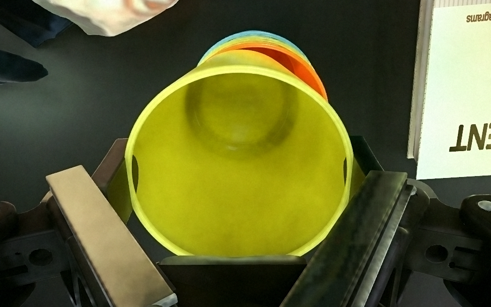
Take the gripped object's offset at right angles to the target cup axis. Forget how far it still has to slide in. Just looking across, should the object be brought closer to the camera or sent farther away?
farther away
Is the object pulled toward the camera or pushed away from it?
pulled
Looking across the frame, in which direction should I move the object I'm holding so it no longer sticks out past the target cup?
To the right.
